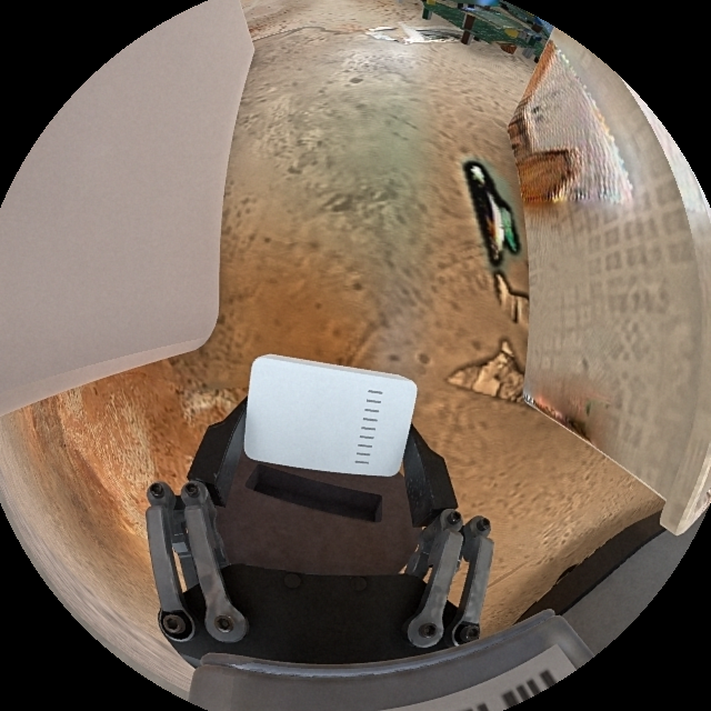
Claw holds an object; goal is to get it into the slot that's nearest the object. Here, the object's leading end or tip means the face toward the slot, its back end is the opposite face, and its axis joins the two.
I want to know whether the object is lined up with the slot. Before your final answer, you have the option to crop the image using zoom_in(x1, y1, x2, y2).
zoom_in(190, 280, 470, 560)
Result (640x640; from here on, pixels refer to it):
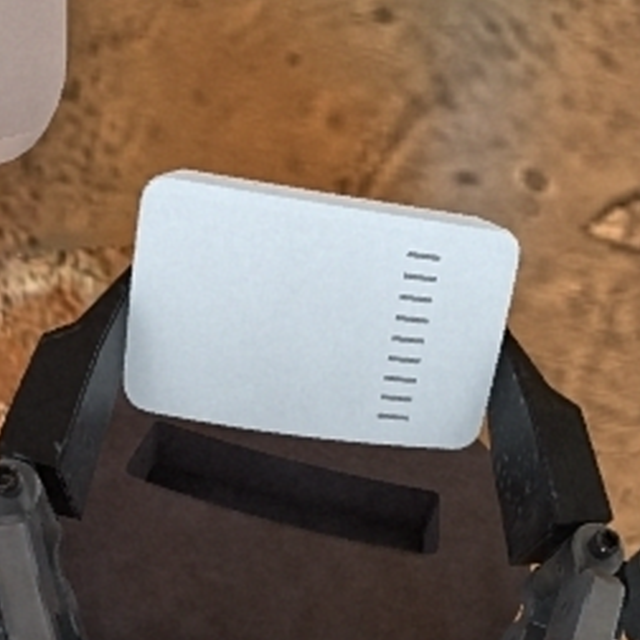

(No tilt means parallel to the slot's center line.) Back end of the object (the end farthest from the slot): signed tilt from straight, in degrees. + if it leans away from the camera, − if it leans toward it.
15°

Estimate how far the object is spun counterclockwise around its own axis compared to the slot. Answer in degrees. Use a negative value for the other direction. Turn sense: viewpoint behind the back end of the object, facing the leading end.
11

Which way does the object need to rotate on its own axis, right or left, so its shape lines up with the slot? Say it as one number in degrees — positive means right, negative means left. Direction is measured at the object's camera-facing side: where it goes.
-11
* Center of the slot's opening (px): (285, 489)
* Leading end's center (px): (301, 417)
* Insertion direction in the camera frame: [-0.21, 0.93, 0.29]
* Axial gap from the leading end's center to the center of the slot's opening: 27 mm
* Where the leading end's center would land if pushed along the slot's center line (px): (286, 491)
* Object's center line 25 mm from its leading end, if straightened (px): (318, 330)
